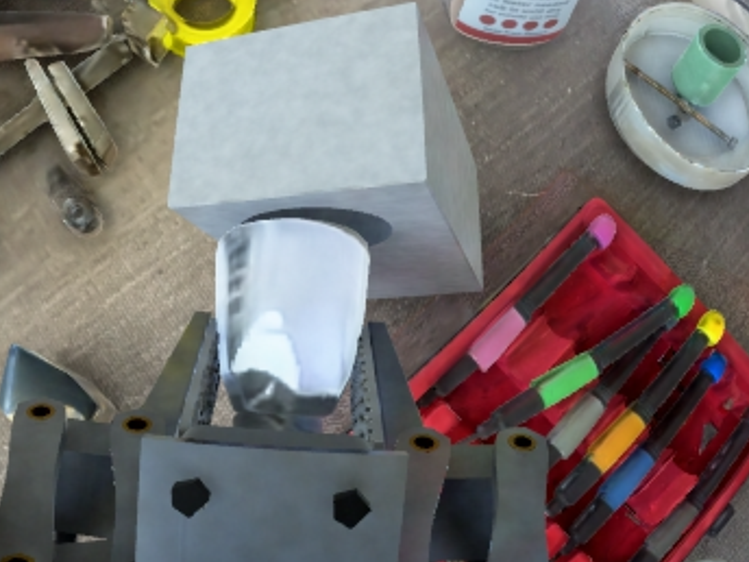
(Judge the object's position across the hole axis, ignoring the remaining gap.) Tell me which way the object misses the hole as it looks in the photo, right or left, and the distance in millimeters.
Left, 6.3 millimeters
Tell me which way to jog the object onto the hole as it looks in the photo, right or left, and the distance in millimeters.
Right, 6.3 millimeters
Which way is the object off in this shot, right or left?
It's off to the left.
